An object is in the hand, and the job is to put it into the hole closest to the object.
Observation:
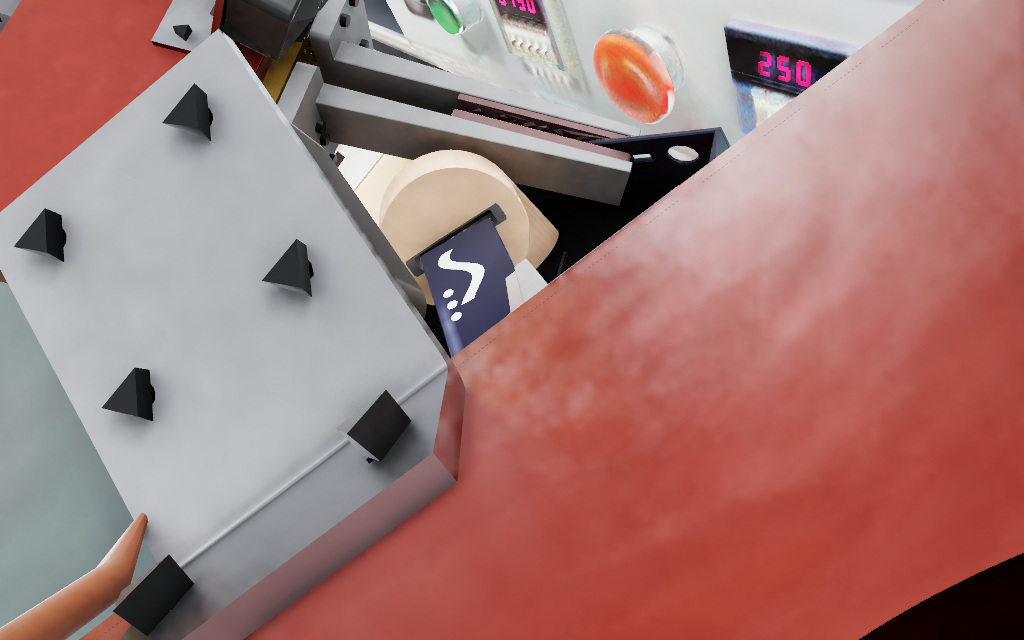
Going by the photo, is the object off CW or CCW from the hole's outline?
It's off 4° CW.
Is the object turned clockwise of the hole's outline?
Yes.
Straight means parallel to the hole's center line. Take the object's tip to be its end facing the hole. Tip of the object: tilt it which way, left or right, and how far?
5° to the right
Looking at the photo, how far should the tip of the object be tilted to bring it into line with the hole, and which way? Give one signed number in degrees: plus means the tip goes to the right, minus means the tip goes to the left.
5°
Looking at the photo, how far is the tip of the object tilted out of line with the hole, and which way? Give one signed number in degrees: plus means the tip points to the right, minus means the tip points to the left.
-5°
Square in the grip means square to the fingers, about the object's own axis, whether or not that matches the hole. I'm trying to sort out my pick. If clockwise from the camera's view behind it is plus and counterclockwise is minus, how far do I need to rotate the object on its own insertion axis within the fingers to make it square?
-7°
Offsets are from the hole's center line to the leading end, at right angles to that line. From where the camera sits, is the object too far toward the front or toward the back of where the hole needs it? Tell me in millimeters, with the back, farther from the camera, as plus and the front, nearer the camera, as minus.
-2.0 mm
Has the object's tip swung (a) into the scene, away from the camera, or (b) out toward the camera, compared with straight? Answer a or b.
b
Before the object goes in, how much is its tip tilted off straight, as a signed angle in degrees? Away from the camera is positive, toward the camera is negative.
-12°
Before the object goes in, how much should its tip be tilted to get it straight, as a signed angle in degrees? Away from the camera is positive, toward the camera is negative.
+12°
